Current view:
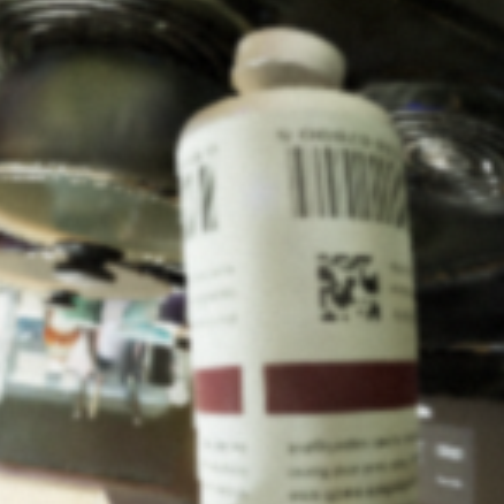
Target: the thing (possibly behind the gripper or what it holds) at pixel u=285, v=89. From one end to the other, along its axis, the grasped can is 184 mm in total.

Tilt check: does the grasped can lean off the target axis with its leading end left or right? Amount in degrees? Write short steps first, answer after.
Leading end at (287, 127)
50 mm back along its center line: (302, 326)
If it were straight, that would be at (250, 320)
The difference has a component of 53.2 px right
At about 4.33 px/mm, that's 53.2 / 4.33 = 12.3 mm
Its rear end leans asin(12.3 / 50) = 14° that way, so its leading end points left
Final answer: left, 14 degrees
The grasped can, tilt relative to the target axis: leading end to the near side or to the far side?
near side
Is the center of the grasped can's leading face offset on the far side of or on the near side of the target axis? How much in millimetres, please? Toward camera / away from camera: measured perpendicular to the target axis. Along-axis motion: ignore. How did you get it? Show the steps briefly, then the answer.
Leading end at (287, 127), target at (285, 89)
Gap along the axis ≈ 8.5 mm
Pushed straight on, it lands at (292, 99)
Its miss has a component of 8.6 px to the far side
Scale that way ≈ 1.9 px/mm
Offset = 8.6 / 1.9 = 4.5 mm
Final answer: far side, 4.5 mm
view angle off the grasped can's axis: 69 degrees
